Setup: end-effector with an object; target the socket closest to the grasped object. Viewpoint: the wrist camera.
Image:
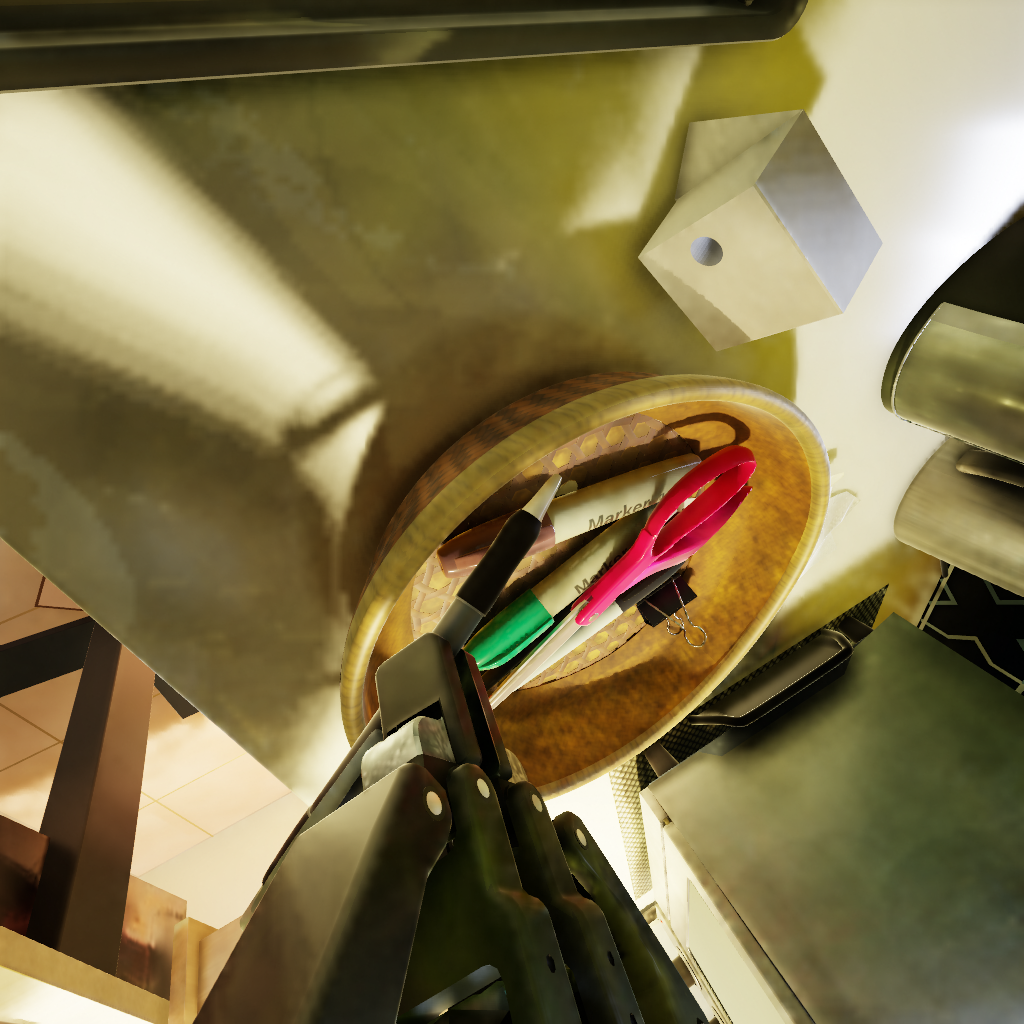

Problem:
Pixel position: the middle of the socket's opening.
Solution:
(706, 251)
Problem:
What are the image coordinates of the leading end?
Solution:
(558, 475)
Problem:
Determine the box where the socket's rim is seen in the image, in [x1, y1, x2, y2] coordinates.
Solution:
[690, 236, 722, 266]
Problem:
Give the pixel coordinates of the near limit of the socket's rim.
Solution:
(714, 239)
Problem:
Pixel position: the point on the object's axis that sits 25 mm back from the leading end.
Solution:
(514, 540)
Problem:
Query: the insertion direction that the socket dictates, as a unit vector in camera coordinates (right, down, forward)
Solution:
[0.54, -0.81, 0.20]
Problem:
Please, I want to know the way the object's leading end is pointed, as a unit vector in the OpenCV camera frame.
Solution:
[0.56, -0.80, 0.21]
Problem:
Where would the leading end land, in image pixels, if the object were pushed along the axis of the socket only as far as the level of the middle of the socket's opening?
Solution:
(698, 263)
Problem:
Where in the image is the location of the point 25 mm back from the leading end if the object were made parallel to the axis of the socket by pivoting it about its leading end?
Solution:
(515, 541)
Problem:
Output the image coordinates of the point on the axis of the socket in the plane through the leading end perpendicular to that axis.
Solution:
(562, 470)
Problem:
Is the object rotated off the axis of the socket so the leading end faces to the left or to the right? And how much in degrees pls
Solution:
1.0° right
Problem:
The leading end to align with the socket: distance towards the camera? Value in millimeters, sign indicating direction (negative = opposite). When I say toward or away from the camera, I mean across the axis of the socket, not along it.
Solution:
6.1
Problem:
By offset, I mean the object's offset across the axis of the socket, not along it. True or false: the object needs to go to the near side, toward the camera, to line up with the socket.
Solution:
True
